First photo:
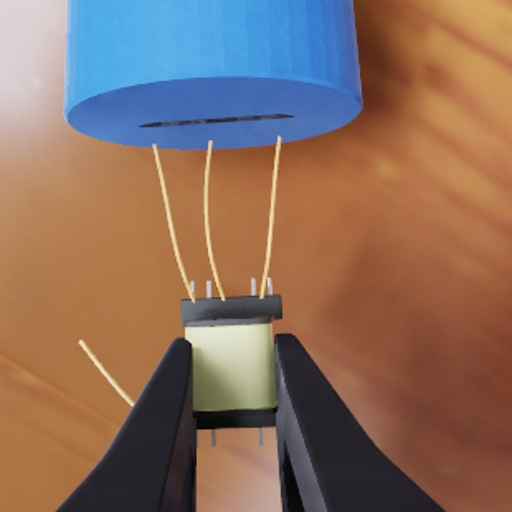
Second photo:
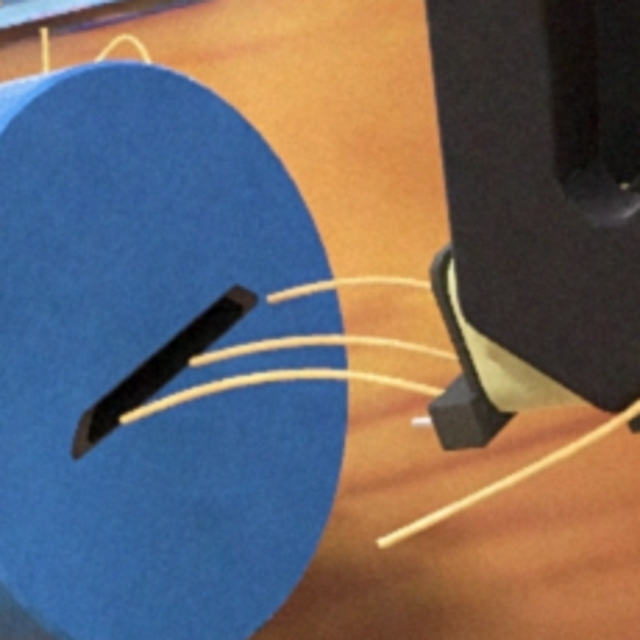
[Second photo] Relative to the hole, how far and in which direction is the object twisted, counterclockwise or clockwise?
It's twisted 2° clockwise.
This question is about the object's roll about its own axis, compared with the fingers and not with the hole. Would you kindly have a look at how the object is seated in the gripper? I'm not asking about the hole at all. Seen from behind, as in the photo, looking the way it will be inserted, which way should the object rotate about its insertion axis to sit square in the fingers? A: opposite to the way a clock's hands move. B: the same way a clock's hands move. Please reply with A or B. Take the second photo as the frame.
B
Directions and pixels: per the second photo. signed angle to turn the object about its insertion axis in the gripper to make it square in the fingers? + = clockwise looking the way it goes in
+6°
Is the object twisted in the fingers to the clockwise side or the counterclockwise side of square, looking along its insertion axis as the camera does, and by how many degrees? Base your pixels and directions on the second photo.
the counterclockwise side, 6 degrees
